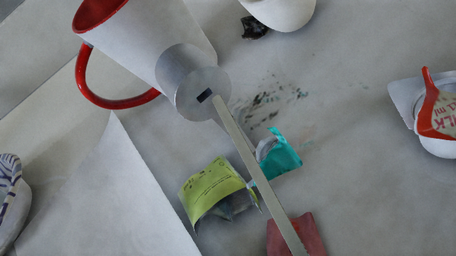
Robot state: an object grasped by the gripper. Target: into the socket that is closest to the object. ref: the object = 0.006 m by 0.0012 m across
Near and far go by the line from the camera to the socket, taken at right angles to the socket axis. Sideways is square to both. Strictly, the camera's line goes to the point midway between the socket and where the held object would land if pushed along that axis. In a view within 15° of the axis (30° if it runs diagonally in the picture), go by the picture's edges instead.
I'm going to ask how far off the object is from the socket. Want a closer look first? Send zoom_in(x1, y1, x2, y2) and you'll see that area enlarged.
zoom_in(160, 60, 260, 160)
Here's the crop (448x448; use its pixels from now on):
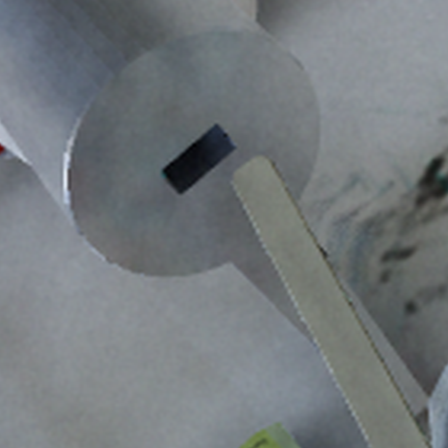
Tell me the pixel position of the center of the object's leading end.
[247, 164]
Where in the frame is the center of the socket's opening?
[198, 159]
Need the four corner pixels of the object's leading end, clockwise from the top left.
[227, 174], [263, 149], [267, 153], [231, 178]
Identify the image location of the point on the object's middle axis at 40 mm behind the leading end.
[376, 400]
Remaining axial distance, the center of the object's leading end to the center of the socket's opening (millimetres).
3 mm
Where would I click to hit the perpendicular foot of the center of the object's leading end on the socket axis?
[207, 169]
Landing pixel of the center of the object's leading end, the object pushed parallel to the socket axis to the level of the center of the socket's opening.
[239, 155]
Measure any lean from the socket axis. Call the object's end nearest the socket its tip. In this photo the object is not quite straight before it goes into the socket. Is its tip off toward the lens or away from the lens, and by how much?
Toward the lens, 12°
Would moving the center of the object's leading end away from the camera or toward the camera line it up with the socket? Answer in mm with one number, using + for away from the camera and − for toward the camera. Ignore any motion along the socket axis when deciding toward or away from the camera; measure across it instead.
-4
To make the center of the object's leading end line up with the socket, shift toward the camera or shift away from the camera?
Toward
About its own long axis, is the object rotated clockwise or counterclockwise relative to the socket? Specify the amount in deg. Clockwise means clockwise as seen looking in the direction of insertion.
Counterclockwise, 3°
